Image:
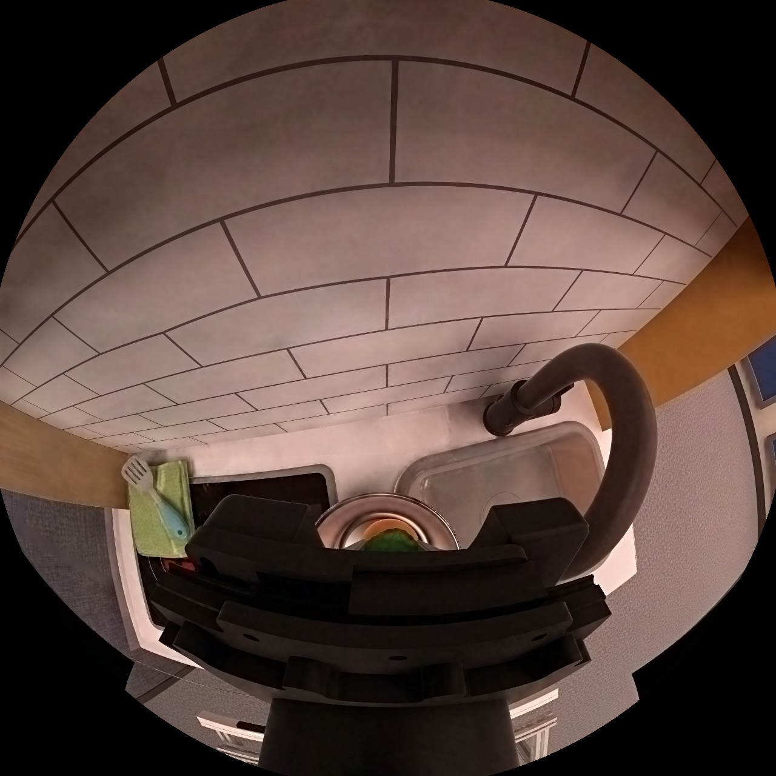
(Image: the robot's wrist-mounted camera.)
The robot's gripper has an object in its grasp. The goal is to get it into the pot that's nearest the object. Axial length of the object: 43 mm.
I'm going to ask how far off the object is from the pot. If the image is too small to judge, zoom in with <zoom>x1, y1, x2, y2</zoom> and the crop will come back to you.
<zoom>170, 320, 550, 700</zoom>
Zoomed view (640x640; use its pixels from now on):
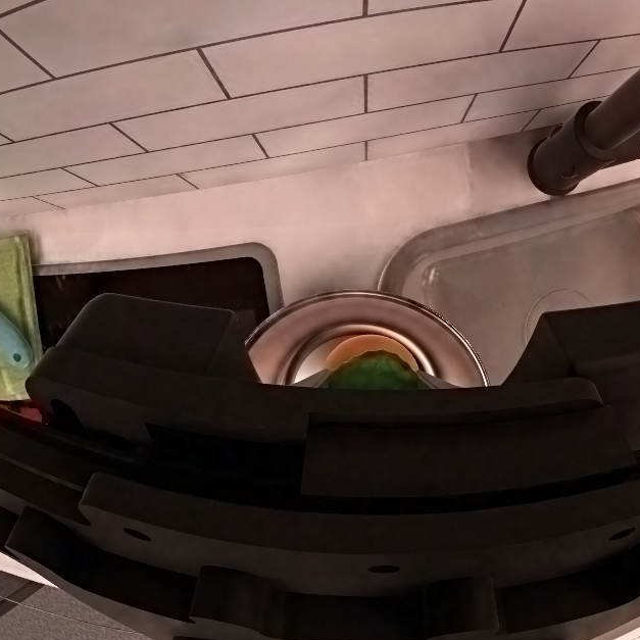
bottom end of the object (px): (370, 378)
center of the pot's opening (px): (356, 418)
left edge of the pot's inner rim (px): (227, 410)
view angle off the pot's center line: 15°
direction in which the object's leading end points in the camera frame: [0.01, 0.39, 0.92]
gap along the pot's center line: 19 mm
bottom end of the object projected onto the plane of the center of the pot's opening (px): (369, 370)
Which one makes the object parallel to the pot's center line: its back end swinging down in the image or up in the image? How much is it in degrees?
1° down
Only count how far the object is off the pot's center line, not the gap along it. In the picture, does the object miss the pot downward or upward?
It misses upward in the picture.
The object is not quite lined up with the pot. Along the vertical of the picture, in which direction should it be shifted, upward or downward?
Downward
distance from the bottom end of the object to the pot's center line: 23 mm
